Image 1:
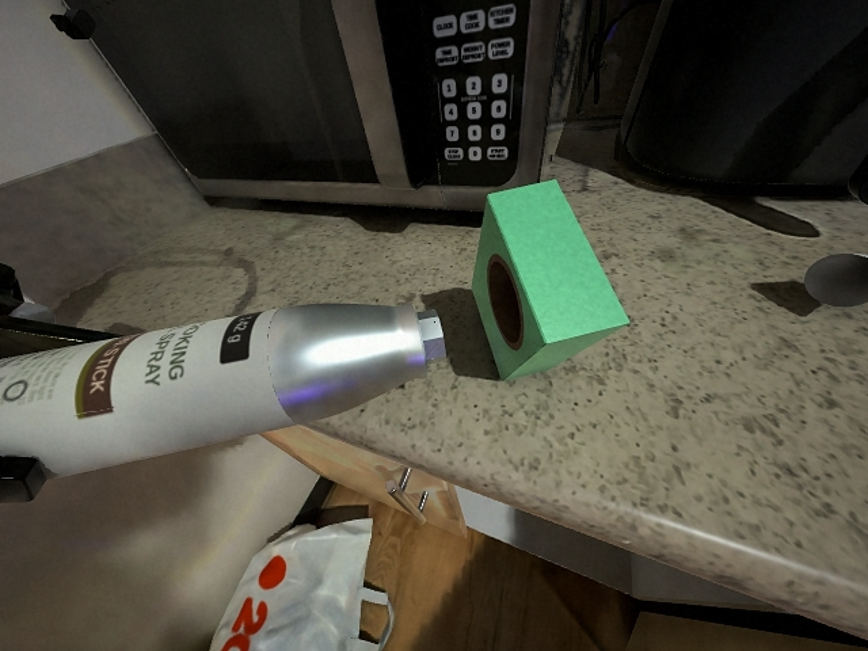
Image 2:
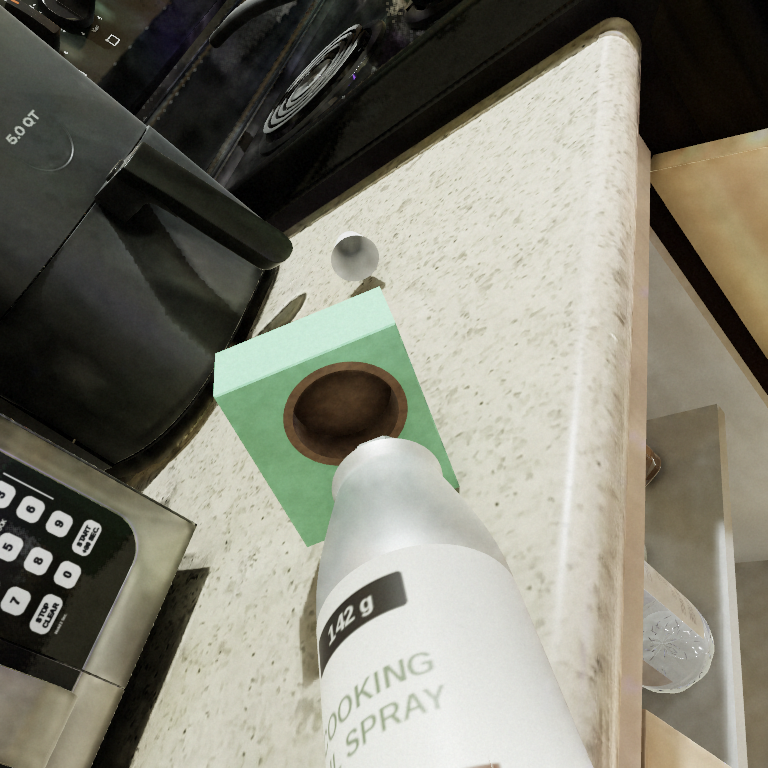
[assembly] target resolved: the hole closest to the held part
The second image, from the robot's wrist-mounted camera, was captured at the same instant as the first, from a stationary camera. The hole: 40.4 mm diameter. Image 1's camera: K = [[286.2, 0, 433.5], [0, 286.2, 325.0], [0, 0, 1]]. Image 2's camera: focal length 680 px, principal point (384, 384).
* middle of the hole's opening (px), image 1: (503, 303)
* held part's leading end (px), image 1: (440, 334)
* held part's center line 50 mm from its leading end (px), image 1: (333, 356)
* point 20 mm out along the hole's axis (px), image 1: (463, 312)
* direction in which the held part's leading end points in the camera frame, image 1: [0.98, -0.19, 0.09]
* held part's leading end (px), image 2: (382, 466)
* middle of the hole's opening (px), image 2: (346, 416)
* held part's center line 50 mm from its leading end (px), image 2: (408, 574)
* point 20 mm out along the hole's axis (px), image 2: (354, 448)
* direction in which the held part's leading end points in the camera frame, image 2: [-0.14, -0.49, 0.86]
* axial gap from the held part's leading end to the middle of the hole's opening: 34 mm
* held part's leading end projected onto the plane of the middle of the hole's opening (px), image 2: (366, 410)
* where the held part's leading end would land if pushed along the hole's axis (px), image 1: (507, 318)

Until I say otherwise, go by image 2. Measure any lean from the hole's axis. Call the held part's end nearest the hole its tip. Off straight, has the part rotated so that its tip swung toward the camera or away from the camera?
Away from the camera

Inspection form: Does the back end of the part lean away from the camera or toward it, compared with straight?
The back end leans 3° toward the camera.

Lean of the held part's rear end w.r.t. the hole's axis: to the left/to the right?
left

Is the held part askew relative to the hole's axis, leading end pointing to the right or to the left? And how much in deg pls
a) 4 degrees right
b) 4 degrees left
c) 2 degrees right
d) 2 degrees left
c

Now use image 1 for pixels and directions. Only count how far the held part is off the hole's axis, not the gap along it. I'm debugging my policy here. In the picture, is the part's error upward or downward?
Downward
